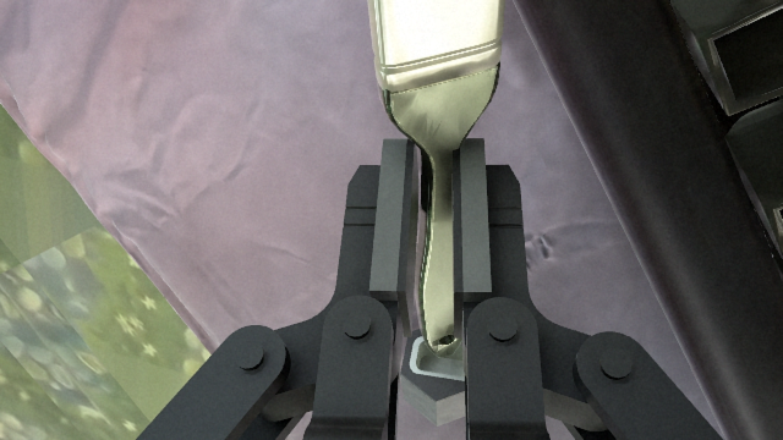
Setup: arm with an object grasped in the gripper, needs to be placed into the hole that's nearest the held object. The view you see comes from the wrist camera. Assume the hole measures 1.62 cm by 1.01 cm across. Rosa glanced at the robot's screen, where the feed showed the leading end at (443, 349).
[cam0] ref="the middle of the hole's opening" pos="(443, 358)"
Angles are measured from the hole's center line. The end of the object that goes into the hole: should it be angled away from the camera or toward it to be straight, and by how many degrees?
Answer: Away from the camera, 5°
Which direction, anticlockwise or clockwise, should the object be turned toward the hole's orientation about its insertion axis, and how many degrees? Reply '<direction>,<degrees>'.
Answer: clockwise,28
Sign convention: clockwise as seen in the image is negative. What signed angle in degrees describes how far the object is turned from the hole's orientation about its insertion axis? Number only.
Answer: 28
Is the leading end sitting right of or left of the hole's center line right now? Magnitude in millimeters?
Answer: right, 0.2 mm
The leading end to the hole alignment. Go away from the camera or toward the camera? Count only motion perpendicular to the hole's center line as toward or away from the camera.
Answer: toward
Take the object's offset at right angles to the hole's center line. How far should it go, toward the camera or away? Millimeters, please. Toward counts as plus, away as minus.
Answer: +2.0 mm
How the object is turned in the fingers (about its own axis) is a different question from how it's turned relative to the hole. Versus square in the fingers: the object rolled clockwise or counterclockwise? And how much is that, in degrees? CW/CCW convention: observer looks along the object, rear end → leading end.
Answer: counterclockwise, 20°
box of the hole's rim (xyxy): [414, 339, 471, 377]
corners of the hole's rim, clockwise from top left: (420, 339), (471, 347), (467, 377), (414, 369)
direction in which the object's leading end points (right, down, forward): [0.07, 0.64, 0.77]
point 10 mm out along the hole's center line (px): (442, 344)
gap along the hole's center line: 2.5 mm
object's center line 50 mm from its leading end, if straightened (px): (442, 264)
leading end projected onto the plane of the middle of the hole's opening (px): (443, 352)
